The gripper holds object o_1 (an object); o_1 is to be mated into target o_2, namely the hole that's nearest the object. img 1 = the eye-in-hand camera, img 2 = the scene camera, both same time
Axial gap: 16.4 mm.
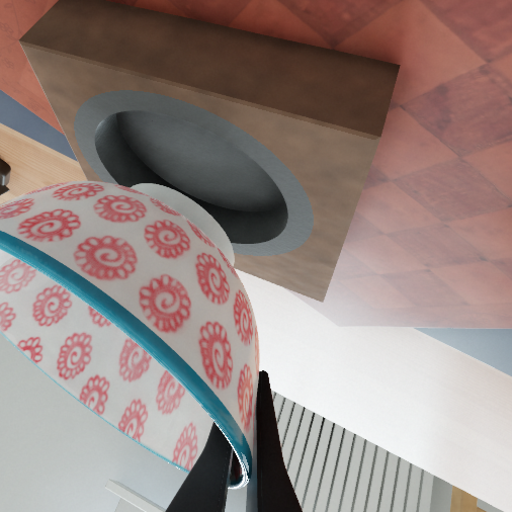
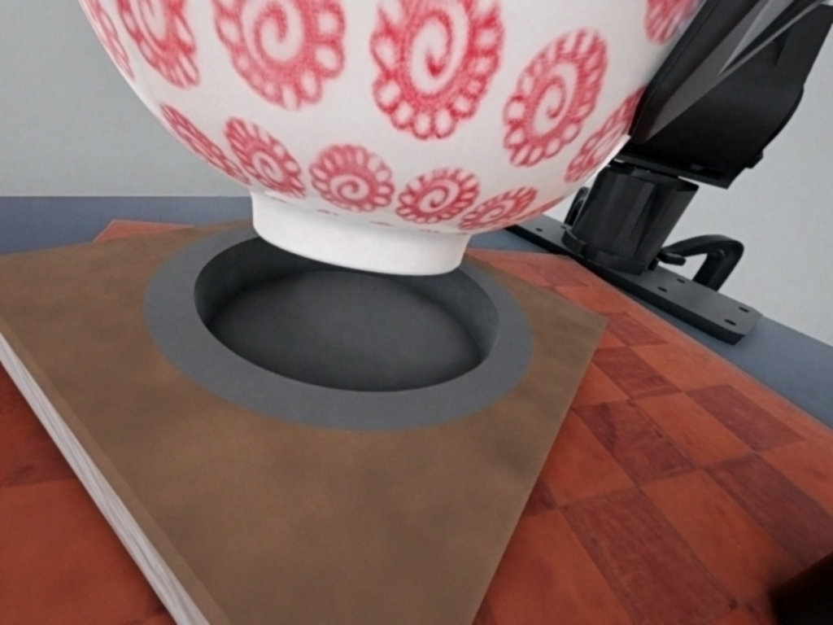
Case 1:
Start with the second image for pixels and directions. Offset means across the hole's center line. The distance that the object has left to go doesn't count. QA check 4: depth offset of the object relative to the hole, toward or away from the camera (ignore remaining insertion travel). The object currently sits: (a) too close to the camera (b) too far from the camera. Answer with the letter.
a
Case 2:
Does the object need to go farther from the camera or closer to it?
Farther from the camera, by 7.3 mm.
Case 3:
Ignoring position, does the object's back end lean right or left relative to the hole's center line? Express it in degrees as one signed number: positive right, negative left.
+1
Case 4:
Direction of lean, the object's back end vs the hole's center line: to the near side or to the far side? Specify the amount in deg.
11° to the far side
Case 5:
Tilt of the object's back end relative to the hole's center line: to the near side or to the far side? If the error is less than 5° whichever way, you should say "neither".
Far side
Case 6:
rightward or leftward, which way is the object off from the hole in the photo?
leftward
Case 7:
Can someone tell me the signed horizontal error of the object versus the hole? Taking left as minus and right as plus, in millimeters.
-1.4 mm
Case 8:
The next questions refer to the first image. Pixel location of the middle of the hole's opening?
(186, 185)
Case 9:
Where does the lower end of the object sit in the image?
(178, 230)
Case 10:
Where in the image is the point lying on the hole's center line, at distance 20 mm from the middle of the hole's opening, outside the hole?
(164, 226)
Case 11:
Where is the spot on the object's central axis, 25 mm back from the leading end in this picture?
(141, 280)
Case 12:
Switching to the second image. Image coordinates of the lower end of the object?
(362, 243)
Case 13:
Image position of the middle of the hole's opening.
(361, 286)
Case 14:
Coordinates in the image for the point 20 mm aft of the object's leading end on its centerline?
(375, 159)
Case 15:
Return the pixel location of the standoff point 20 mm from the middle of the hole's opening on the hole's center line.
(371, 221)
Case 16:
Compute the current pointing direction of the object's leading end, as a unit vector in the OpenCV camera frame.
[-0.21, 0.91, 0.35]
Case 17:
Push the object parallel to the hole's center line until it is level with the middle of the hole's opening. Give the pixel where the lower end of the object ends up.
(354, 298)
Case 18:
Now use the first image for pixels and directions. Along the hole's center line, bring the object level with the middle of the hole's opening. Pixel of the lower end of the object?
(196, 196)
